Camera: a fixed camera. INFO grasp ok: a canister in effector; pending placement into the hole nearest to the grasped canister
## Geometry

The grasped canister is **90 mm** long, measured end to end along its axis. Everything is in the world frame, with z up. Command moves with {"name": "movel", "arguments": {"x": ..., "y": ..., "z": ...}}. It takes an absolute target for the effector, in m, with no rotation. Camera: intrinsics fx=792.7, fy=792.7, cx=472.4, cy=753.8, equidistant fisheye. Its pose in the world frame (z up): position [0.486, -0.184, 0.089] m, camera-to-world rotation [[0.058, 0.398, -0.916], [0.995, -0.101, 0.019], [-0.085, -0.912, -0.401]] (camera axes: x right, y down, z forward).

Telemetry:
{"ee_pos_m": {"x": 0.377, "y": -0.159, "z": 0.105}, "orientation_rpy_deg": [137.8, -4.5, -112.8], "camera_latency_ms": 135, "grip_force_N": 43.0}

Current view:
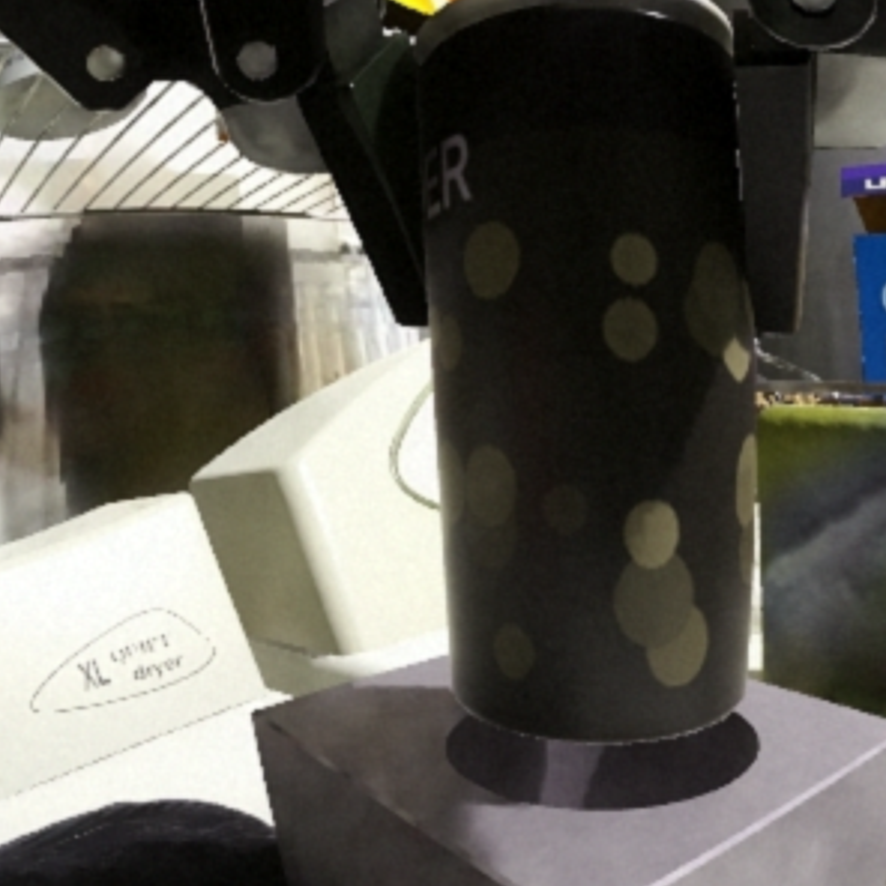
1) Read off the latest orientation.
[137.8, -4.5, -112.8]
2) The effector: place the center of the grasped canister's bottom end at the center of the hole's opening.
{"name": "movel", "arguments": {"x": 0.375, "y": -0.158, "z": 0.098}}
